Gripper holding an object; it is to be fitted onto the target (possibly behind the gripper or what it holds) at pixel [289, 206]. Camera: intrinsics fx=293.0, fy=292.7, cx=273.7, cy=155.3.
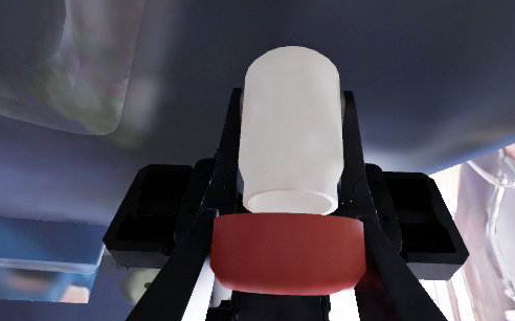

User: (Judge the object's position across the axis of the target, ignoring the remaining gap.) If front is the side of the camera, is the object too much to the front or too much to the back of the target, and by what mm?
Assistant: Too much to the front, 17.5 mm.
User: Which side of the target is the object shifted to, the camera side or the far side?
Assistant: The camera side, 17.5 mm.
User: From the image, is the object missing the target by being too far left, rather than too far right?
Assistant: Yes
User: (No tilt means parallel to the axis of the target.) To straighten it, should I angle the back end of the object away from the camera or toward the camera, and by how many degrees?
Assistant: Toward the camera, 9.1 degrees
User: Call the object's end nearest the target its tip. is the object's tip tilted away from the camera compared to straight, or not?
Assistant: no
